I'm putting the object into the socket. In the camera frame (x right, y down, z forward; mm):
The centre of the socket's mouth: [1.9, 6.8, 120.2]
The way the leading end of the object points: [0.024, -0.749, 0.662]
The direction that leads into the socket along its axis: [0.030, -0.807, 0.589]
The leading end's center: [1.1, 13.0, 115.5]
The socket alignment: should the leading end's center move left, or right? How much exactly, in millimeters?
Right, 0.6 mm
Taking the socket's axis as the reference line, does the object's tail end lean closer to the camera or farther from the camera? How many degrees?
Closer, 5°
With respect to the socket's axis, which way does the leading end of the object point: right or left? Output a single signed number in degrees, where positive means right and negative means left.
0
